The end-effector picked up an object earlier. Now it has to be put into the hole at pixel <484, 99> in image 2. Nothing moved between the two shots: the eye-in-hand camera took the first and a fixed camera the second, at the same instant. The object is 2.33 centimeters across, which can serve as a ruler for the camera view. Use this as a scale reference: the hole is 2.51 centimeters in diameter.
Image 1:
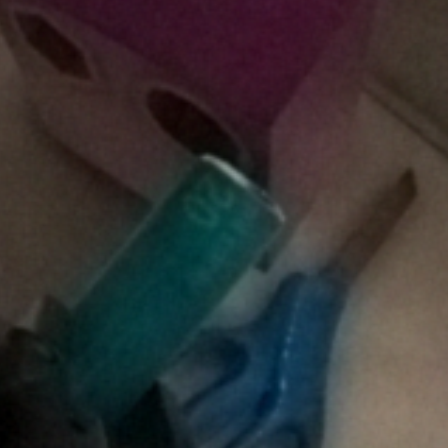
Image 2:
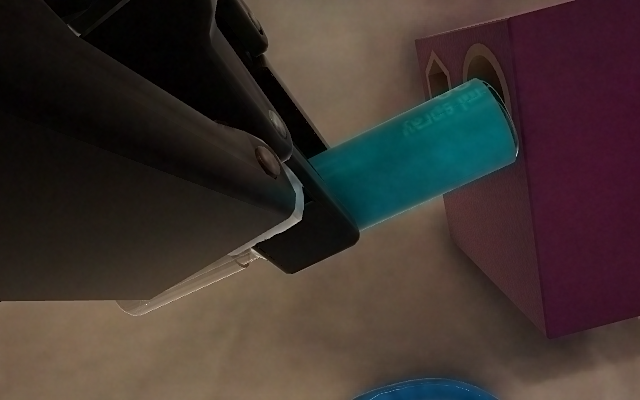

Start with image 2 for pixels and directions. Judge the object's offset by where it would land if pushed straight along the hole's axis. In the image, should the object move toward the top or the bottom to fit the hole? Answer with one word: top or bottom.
top
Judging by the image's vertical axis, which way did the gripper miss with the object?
Down
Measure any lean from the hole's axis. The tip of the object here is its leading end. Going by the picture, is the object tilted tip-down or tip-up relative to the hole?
tip-up
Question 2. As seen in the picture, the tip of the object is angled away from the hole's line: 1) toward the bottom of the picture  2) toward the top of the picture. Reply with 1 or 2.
2
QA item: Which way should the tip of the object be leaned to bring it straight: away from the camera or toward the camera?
The tip should be leaned 8° away from the camera.
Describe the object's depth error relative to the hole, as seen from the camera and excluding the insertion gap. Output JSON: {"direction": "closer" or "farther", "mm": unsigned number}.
{"direction": "closer", "mm": 15.4}
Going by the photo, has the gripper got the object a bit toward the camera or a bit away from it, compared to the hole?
A bit toward the camera, 15.4 mm.
